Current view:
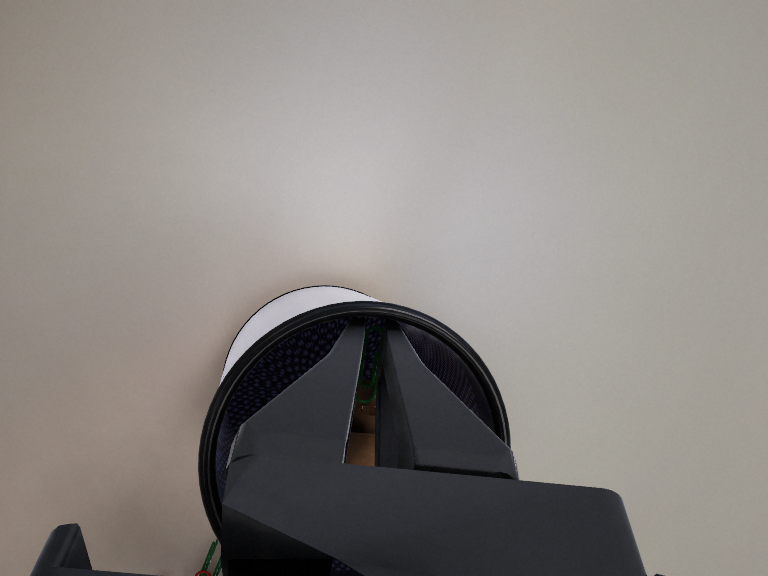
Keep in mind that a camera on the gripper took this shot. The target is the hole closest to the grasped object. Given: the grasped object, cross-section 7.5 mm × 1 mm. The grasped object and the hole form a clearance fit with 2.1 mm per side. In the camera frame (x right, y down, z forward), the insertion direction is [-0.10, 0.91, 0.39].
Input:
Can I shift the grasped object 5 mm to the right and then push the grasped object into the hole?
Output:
Not yet. Turn the grasped object 4° clockwise, as seen from its back end. Then make that move, and slide it straight in.
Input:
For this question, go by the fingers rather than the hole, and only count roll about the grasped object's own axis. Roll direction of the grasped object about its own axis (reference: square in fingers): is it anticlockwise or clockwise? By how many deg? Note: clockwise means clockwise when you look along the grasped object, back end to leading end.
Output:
6° anticlockwise
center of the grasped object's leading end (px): (363, 403)
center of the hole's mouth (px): (379, 411)
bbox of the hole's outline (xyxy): [361, 405, 398, 417]
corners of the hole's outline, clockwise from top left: (361, 405), (398, 407), (398, 417), (361, 414)
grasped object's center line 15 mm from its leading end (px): (368, 362)
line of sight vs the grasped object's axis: 56°
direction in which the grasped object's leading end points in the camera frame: [-0.12, 0.91, 0.40]
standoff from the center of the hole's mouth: 2 mm
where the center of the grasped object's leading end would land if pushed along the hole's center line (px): (362, 409)
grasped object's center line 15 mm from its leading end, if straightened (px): (367, 361)
